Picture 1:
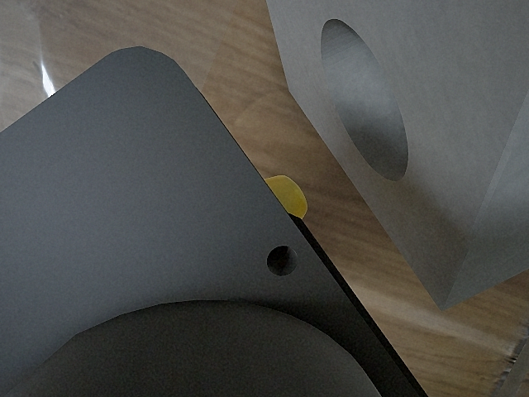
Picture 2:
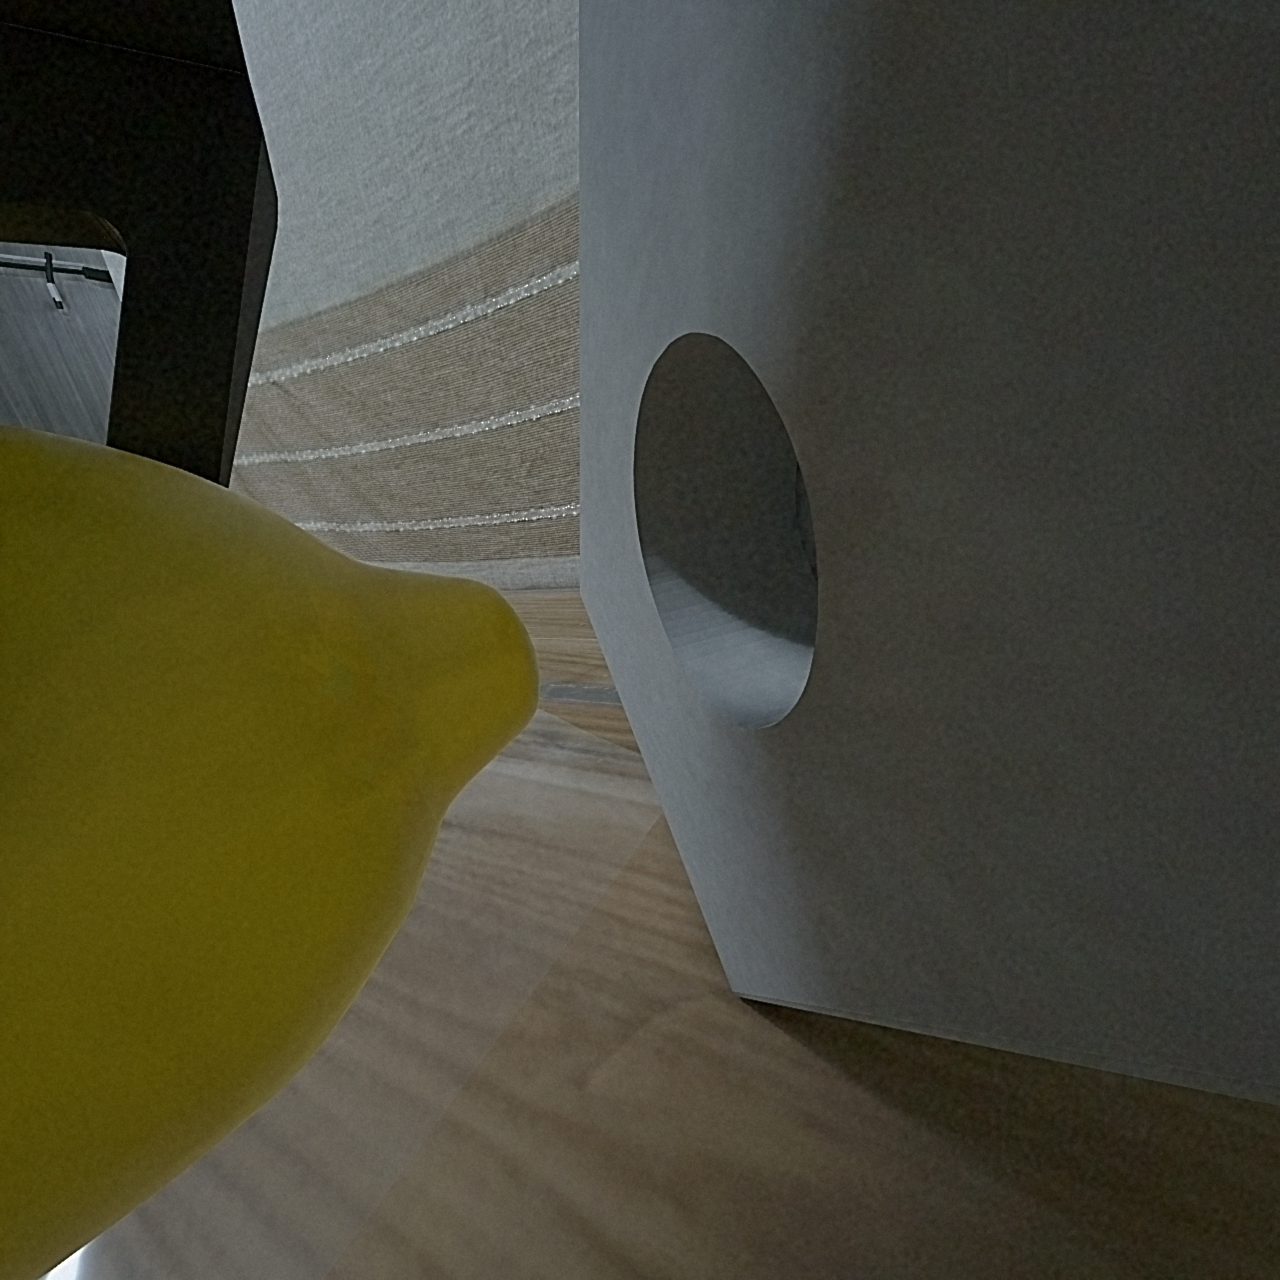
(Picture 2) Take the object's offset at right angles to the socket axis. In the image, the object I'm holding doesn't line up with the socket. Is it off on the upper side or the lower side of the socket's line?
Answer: lower
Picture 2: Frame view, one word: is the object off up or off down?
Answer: down
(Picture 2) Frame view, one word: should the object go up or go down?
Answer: up
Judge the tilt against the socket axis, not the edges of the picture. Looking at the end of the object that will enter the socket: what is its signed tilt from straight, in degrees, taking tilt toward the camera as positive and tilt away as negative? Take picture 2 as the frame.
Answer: -10°
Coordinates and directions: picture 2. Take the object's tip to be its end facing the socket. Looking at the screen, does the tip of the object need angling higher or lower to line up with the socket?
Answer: Lower
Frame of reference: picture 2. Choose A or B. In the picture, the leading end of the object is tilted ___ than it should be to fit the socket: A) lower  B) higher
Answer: B
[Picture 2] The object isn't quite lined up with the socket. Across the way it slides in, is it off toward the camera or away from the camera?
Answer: toward
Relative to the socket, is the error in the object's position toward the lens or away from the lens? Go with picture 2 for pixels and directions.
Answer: Toward the lens
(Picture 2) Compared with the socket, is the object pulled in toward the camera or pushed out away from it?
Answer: Pulled in
